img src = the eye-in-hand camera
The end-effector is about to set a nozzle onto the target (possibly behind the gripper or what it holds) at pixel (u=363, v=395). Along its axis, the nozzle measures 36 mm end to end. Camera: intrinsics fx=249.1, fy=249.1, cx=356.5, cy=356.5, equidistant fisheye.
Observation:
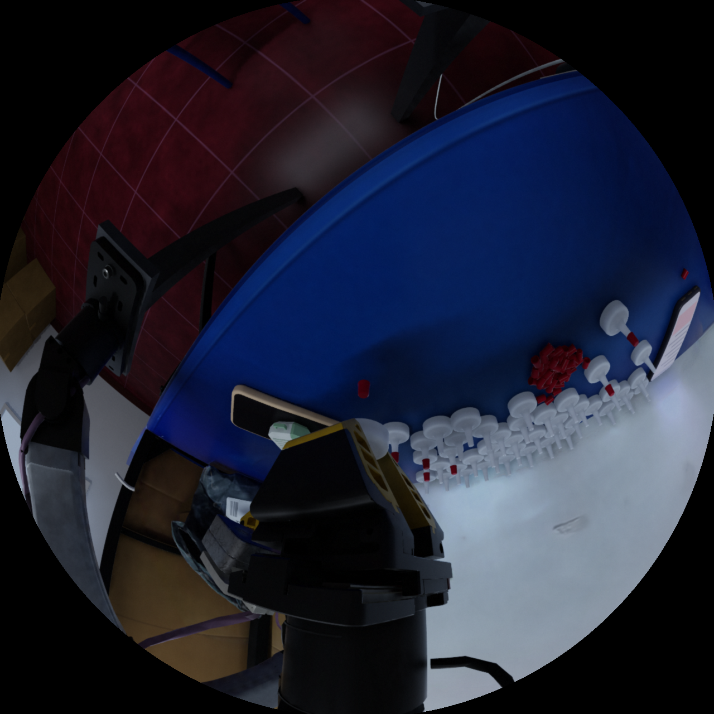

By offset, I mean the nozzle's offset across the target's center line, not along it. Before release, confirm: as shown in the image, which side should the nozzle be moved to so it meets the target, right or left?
Left
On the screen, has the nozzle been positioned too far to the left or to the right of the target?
It has been positioned too far to the right.
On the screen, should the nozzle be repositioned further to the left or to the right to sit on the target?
It should be repositioned further to the left.
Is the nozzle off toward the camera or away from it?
away
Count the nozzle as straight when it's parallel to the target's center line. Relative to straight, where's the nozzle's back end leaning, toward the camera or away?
It's leaning toward the camera.
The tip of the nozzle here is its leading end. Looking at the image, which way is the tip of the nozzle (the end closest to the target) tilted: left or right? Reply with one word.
right
